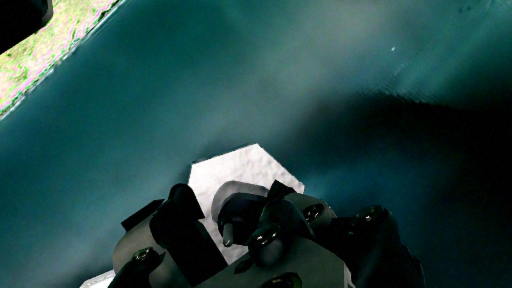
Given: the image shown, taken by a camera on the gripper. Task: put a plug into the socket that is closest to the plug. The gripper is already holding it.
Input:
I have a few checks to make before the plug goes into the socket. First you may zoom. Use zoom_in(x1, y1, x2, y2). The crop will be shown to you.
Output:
zoom_in(160, 140, 280, 260)
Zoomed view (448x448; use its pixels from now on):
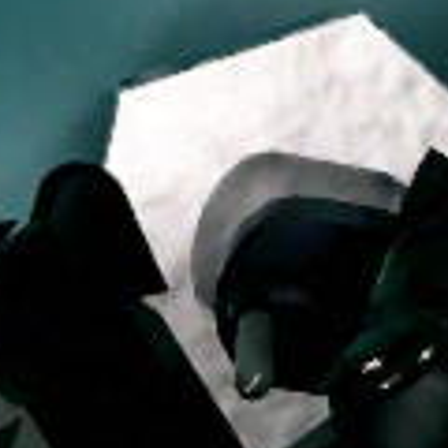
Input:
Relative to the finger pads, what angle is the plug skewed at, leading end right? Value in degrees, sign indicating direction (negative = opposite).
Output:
0
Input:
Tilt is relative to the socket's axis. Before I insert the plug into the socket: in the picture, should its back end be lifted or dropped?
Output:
Lifted
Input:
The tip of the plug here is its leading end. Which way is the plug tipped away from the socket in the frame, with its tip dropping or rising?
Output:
rising
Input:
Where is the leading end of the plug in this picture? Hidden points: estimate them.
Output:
[331, 285]
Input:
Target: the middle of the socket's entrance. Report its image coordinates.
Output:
[310, 257]
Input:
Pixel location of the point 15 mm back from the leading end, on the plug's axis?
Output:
[335, 345]
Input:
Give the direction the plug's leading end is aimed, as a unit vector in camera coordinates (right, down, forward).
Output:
[-0.05, -0.27, 0.96]
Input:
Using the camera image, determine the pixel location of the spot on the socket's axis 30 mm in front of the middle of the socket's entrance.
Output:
[342, 300]
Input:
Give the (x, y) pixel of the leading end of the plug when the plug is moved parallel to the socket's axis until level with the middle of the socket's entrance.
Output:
[311, 258]
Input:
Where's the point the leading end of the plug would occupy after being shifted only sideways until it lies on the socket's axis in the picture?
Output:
[330, 284]
